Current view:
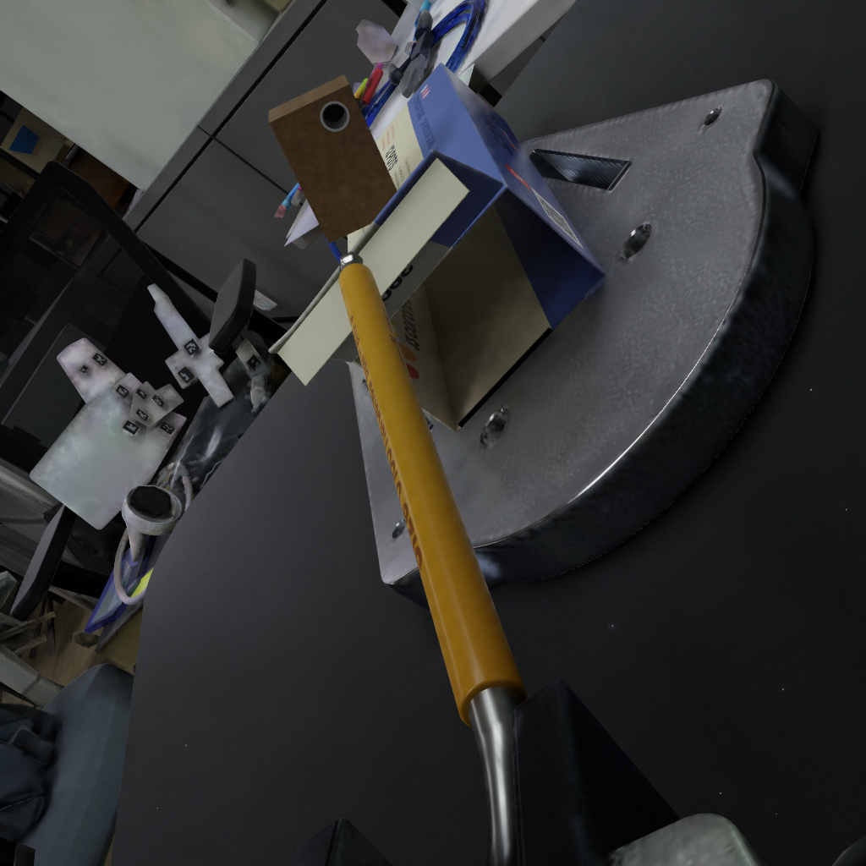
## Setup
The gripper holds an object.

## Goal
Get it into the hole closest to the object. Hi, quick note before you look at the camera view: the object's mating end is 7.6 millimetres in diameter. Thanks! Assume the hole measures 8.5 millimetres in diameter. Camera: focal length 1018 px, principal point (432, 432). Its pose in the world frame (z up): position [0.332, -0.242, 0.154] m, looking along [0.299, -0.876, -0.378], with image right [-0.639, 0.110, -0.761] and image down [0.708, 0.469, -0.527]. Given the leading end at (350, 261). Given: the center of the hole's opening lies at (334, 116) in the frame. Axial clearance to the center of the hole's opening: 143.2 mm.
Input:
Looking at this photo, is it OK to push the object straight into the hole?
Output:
No. Tilt the object's back end 2 degrees left and 4 degrees toward the top of the picture, pivoting on its leading end. Shift the object 4.8 mm right and 9.9 mm toward the top of the picture. Then guide it straight in.
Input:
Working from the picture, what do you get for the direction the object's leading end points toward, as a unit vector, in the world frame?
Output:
[0.03, -1.00, 0.07]
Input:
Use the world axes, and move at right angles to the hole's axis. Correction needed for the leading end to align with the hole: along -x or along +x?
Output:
-x
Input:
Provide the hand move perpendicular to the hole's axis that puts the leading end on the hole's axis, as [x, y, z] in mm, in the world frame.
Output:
[-10.7, -0.5, 2.6]
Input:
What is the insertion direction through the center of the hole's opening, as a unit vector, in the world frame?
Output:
[0.05, -1.00, 0.00]
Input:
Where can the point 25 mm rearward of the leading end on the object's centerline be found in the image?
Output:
(363, 302)
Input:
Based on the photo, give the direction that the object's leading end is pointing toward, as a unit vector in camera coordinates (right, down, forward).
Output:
[-0.18, -0.49, 0.85]
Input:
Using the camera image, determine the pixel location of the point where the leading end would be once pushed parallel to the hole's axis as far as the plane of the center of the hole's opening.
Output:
(322, 145)
